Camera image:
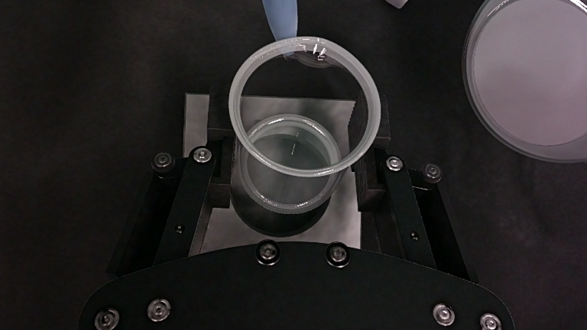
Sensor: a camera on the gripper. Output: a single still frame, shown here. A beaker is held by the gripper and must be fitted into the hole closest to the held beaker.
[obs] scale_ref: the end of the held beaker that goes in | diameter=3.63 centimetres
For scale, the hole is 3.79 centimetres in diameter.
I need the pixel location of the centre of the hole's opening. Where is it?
(281,185)
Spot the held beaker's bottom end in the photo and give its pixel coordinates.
(289,164)
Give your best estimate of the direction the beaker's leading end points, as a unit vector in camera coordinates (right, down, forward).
[-0.10, 0.33, 0.94]
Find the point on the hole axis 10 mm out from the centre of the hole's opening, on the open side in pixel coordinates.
(282,185)
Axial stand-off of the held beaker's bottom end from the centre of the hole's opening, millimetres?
Hard to tell when looking along the axis: about 0 to 15 mm. A look from the side would help.
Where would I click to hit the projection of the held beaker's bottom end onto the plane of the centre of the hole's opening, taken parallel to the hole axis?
(287,165)
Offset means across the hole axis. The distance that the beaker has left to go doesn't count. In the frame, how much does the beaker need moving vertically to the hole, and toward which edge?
7 mm, toward the bottom edge
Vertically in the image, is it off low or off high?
High
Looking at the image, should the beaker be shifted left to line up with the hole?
Yes
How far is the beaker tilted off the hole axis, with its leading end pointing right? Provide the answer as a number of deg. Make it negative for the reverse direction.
-1
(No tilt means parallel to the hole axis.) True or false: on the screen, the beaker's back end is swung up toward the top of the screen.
True
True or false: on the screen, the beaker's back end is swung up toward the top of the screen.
True
